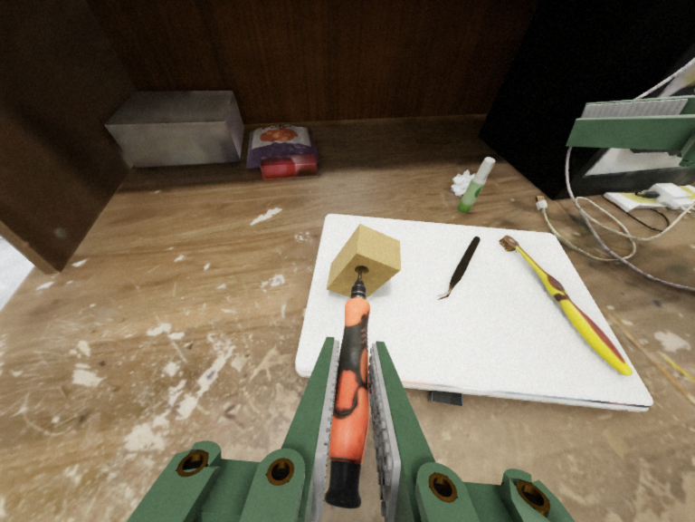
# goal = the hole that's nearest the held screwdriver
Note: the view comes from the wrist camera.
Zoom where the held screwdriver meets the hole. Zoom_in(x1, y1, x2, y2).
zoom_in(310, 230, 410, 330)
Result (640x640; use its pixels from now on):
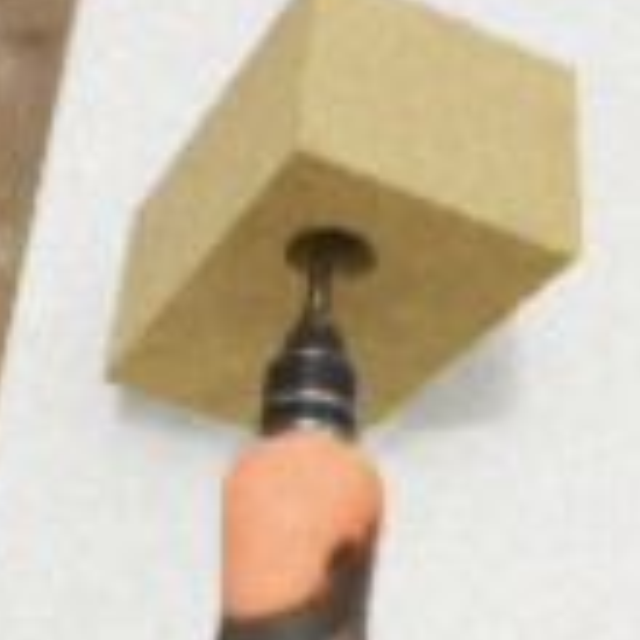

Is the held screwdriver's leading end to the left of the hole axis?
yes

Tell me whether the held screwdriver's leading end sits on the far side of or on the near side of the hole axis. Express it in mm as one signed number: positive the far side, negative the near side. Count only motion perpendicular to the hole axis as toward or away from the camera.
-4.3

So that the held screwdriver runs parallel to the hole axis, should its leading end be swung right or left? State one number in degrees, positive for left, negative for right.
-1

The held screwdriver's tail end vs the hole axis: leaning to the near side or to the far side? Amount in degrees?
5° to the near side

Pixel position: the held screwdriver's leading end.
(321, 257)

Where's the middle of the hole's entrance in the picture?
(330, 256)

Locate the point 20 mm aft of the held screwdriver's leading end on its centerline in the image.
(311, 390)

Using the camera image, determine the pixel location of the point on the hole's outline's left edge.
(284, 251)

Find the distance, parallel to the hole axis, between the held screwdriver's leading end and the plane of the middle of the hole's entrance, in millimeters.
3.4 mm

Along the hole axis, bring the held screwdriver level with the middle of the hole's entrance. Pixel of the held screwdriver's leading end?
(323, 235)
